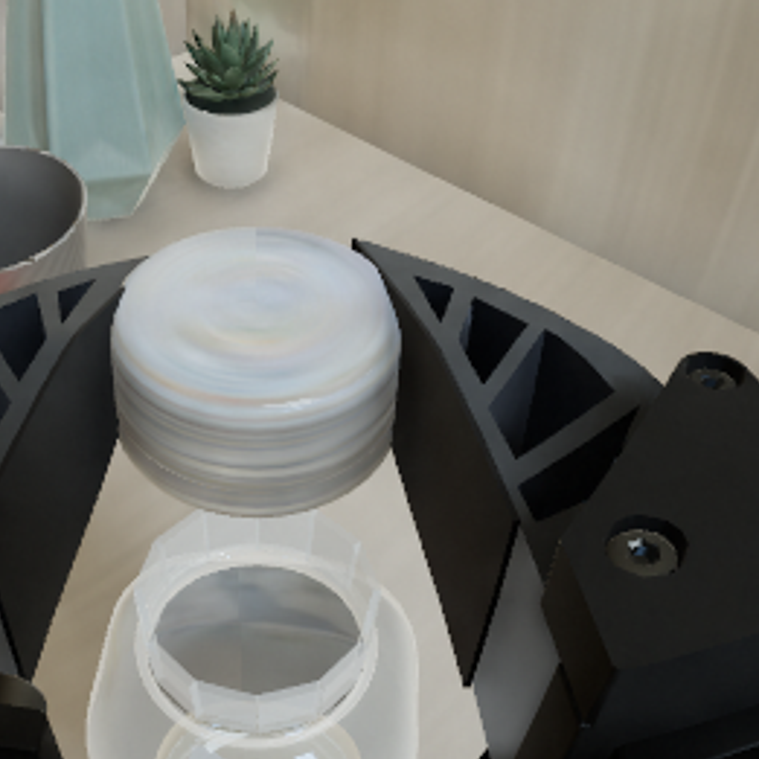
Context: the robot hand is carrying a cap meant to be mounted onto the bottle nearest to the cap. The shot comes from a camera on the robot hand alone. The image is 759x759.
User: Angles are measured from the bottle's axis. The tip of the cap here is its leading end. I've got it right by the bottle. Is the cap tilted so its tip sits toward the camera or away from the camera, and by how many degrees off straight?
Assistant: Tip toward the camera, 5°
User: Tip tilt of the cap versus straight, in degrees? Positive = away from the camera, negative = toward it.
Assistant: -5°
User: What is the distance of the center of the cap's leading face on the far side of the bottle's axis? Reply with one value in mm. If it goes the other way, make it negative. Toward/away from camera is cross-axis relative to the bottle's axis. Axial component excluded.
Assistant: +22
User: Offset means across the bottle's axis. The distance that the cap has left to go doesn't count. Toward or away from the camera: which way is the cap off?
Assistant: Away from the camera
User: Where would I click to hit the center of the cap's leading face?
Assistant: (256, 409)
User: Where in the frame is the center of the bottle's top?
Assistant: (257, 594)
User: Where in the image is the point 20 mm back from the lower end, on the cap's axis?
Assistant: (256, 305)
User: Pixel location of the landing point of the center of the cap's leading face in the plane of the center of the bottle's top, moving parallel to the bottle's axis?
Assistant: (256, 472)
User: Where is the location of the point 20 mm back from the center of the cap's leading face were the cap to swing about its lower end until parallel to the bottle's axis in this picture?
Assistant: (257, 314)
